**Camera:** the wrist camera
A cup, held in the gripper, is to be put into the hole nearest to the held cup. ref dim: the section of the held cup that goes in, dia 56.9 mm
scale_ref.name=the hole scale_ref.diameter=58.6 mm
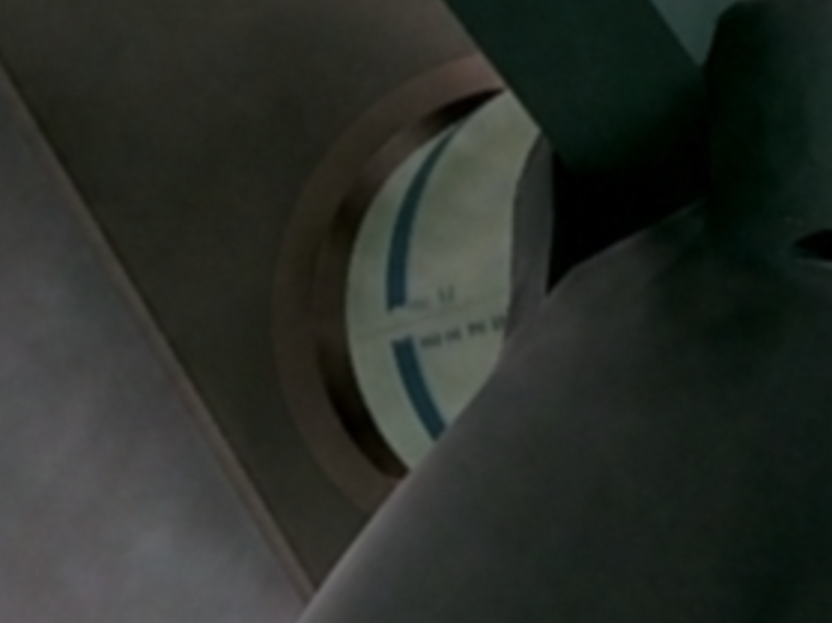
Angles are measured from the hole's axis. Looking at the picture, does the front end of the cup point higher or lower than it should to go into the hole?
lower

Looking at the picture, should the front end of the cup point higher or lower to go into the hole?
higher

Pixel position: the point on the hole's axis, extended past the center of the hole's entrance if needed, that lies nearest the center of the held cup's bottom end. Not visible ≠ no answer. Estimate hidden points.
(570, 312)

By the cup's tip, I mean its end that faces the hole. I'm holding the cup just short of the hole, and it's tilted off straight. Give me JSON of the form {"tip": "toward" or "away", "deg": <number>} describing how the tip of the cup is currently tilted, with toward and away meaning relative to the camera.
{"tip": "toward", "deg": 12}

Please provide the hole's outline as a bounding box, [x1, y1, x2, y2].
[312, 83, 747, 527]

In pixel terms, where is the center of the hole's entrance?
(543, 305)

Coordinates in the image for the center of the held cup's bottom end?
(539, 318)

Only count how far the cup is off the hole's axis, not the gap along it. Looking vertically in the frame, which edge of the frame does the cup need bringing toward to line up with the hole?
The top edge

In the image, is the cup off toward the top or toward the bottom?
Bottom

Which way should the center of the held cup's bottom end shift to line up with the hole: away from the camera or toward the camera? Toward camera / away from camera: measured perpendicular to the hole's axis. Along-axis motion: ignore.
Away

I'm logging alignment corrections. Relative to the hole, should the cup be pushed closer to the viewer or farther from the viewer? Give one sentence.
It should be pushed farther from the viewer.

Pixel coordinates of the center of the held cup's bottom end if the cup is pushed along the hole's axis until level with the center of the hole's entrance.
(513, 311)

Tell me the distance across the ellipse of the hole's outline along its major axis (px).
450 px

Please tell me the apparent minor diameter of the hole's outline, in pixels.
429 px

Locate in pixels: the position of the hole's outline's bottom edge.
(478, 523)

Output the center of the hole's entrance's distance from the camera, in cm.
23.6 cm
